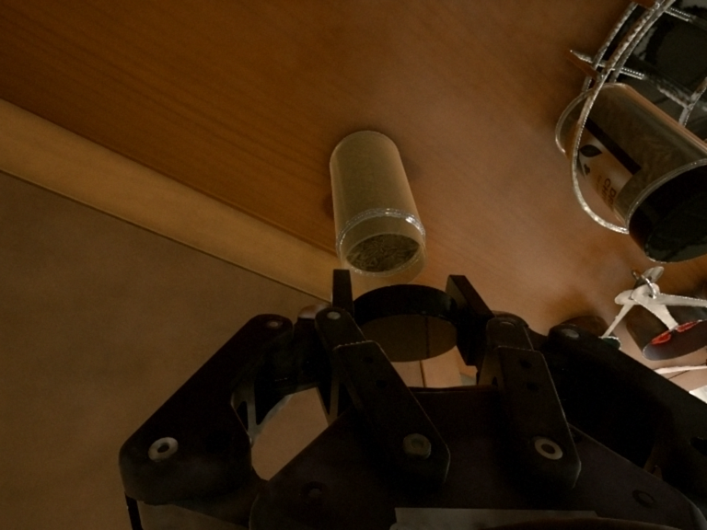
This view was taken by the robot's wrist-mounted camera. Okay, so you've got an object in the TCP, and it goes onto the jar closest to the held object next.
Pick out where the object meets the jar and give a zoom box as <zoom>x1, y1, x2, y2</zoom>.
<zoom>280, 160, 480, 360</zoom>
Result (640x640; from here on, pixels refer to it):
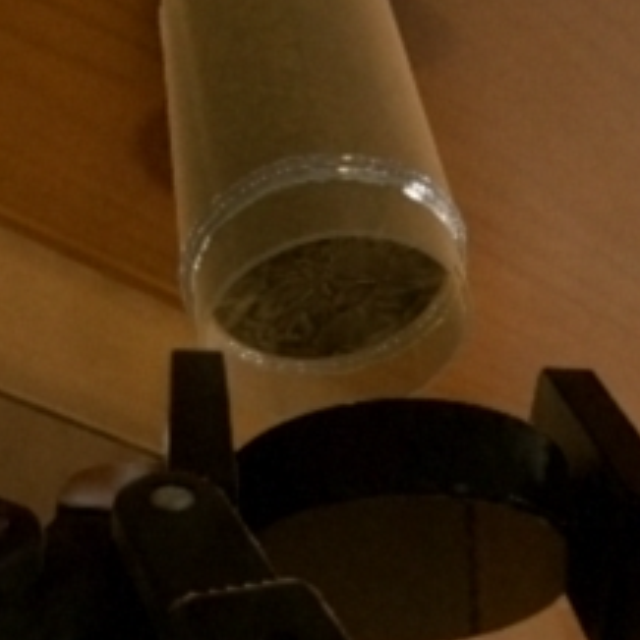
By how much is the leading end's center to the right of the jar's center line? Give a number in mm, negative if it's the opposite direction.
2.9
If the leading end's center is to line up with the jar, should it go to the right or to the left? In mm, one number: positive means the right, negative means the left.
-2.9
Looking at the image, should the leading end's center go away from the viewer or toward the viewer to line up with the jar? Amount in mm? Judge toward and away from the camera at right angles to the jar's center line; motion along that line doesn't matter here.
0.2 mm away
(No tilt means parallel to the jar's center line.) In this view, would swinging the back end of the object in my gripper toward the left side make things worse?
Yes
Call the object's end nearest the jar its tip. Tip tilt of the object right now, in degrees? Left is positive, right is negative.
-7°
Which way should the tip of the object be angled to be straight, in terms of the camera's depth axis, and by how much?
Away from the camera, 7°
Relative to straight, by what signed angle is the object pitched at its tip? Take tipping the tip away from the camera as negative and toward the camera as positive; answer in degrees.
+7°
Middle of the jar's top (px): (336, 334)
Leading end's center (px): (390, 491)
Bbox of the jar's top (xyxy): [198, 229, 473, 423]
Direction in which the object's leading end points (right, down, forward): [0.00, -0.81, 0.59]
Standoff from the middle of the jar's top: 29.3 mm
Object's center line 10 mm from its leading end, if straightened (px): (404, 557)
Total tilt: 10 deg
